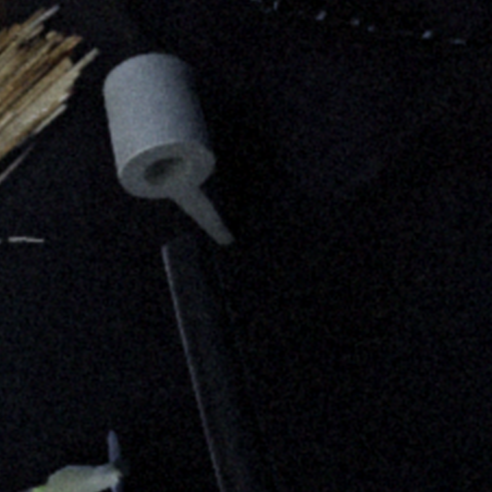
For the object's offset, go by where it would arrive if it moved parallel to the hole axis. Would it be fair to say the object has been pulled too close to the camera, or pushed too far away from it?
pushed
